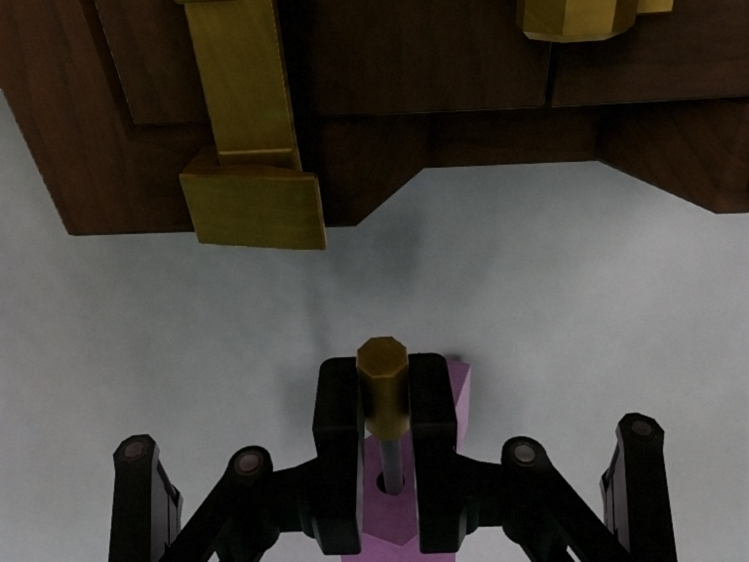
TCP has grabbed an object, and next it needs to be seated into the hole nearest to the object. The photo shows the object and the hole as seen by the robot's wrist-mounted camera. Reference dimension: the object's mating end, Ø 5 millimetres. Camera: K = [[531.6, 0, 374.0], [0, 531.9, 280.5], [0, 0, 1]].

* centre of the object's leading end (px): [394, 488]
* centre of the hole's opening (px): [390, 481]
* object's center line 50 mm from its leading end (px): [385, 396]
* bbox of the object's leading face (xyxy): [385, 480, 403, 497]
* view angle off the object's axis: 22°
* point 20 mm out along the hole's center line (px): [386, 436]
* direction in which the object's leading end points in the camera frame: [0.06, 0.68, 0.73]
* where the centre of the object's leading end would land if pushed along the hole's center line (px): [394, 492]
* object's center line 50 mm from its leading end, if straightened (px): [383, 359]
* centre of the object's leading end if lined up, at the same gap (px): [390, 478]

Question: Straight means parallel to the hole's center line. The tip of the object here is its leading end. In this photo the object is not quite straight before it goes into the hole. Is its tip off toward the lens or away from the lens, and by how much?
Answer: Away from the lens, 12°

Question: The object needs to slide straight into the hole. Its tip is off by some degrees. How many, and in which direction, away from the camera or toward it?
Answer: 12 degrees, away from the camera.

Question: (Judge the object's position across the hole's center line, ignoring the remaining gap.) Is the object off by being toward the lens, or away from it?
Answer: Toward the lens, 3.5 mm.

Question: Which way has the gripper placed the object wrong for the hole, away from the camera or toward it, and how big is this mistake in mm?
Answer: Toward the camera, 3.5 mm.

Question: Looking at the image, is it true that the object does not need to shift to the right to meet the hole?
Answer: Yes

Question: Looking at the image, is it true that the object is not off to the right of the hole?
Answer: No
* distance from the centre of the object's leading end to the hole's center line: 3.6 mm
